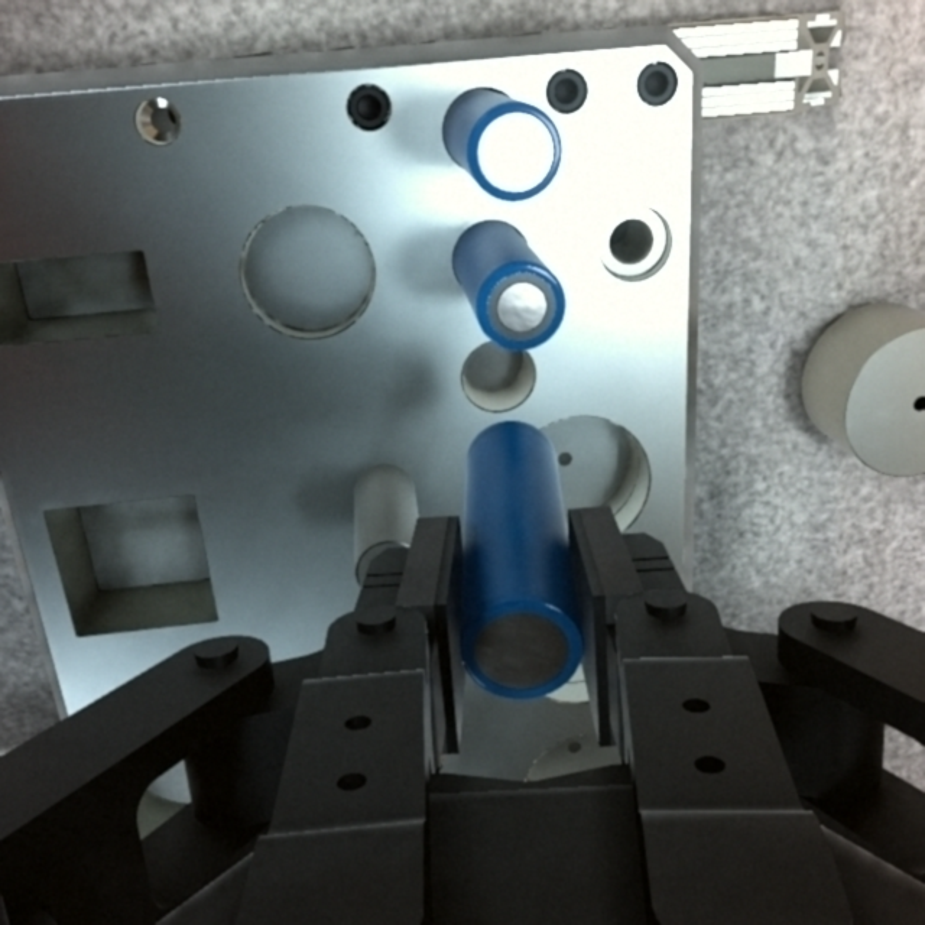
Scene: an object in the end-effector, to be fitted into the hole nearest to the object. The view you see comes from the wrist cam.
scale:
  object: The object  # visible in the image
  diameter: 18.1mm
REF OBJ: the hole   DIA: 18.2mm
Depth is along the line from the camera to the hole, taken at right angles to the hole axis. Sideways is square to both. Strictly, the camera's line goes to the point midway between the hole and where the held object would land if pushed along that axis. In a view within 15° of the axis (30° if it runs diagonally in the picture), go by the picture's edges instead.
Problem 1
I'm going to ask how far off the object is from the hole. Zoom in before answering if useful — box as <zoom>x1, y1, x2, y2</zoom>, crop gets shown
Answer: <zoom>360, 290, 770, 700</zoom>
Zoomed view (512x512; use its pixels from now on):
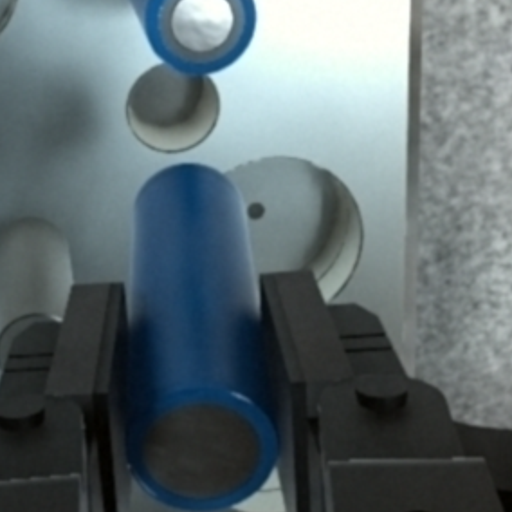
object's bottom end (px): (188, 211)
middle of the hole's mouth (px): (173, 107)
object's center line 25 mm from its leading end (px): (192, 288)
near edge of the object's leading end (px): (167, 164)
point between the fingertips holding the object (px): (196, 367)
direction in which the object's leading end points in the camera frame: [0.02, -0.44, 0.90]
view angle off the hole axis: 19.4 degrees
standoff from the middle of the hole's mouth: 55 mm
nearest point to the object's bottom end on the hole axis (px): (219, 209)
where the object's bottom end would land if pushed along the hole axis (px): (147, 109)
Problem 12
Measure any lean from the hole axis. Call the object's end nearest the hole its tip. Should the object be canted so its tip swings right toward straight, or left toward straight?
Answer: Left
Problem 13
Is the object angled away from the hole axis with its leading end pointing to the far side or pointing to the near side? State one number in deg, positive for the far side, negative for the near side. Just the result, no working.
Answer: -0.5
